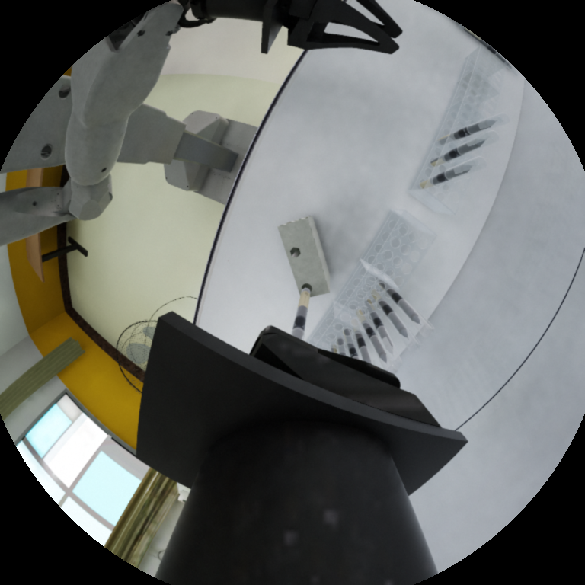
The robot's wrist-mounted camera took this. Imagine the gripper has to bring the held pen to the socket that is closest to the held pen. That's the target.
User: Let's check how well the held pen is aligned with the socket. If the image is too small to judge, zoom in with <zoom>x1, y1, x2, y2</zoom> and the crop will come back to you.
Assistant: <zoom>250, 240, 350, 340</zoom>
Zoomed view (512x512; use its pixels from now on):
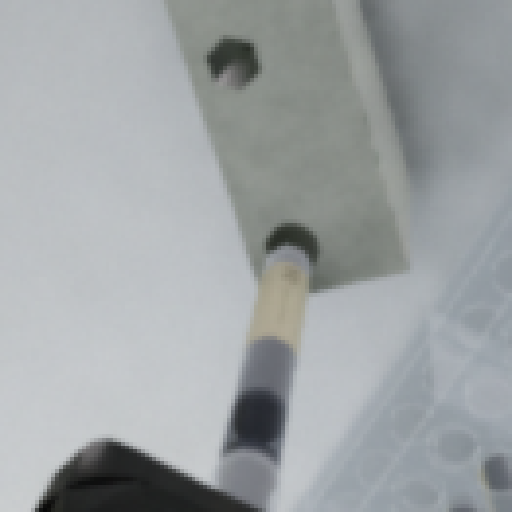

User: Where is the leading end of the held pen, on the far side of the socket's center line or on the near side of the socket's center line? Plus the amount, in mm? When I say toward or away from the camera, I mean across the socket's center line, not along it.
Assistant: far side, 2.3 mm

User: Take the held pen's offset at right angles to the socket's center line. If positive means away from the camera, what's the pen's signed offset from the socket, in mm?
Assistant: +2.3 mm

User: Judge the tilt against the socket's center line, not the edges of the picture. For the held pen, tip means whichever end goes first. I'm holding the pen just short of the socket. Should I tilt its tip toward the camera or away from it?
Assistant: Away from the camera.

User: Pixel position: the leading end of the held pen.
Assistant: [288, 262]

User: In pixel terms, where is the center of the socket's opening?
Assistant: [292, 249]

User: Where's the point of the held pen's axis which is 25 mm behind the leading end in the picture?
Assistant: [278, 314]

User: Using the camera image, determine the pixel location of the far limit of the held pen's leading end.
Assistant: [283, 280]

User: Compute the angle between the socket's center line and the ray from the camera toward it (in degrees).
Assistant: 22 deg

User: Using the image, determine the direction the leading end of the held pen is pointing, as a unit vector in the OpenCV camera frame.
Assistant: [0.13, -0.42, 0.90]

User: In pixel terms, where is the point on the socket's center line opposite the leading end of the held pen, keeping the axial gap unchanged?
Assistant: [291, 252]

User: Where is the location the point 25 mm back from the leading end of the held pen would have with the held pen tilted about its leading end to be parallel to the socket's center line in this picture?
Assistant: [275, 309]

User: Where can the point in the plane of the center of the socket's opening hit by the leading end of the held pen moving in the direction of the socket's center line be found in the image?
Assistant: [289, 258]
